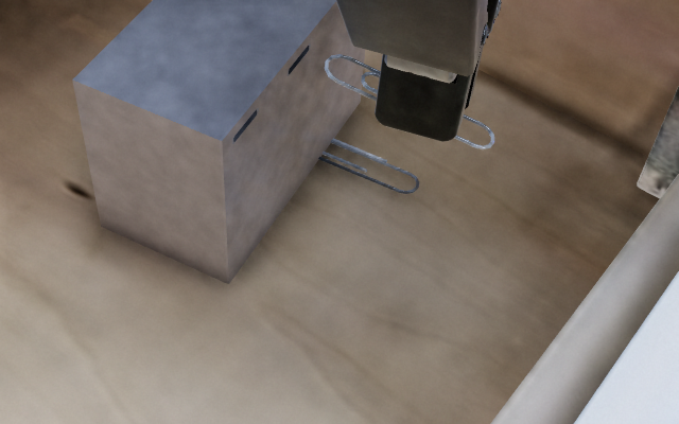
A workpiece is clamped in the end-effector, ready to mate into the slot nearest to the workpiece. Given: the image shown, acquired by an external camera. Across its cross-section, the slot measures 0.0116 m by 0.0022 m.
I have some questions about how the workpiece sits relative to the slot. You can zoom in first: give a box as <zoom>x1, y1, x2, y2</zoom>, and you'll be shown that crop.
<zoom>250, 0, 390, 140</zoom>
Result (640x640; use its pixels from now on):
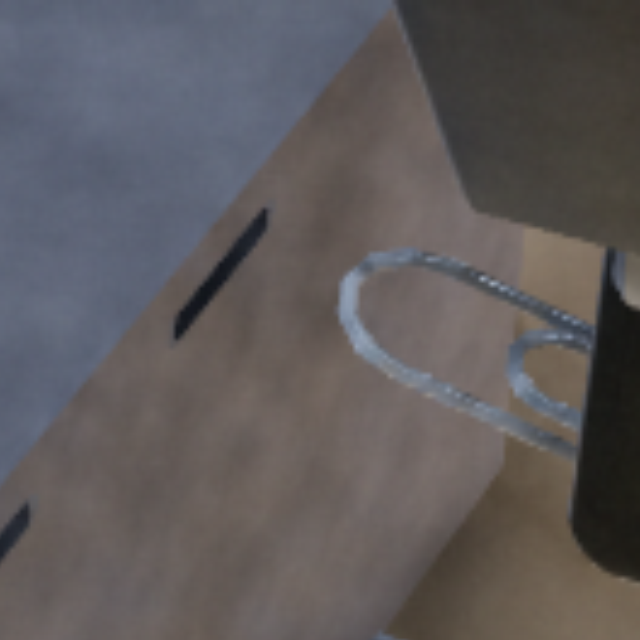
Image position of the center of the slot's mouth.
[221, 272]
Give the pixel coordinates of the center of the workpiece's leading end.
[341, 279]
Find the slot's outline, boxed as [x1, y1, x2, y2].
[173, 207, 268, 340]
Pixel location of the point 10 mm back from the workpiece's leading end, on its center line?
[500, 354]
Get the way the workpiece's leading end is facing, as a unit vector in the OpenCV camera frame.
[-0.91, -0.42, -0.03]
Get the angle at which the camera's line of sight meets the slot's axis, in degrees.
70°
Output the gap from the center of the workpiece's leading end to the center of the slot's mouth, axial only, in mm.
7 mm
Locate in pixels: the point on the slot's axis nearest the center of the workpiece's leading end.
[334, 315]
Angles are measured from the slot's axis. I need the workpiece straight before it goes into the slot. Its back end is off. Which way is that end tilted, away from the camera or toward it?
Away from the camera.
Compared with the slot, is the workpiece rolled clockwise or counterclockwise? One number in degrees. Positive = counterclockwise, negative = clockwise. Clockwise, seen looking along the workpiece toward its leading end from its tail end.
-1
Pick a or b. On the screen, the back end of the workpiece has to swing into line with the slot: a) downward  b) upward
b
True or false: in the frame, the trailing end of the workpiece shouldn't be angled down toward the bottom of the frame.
True
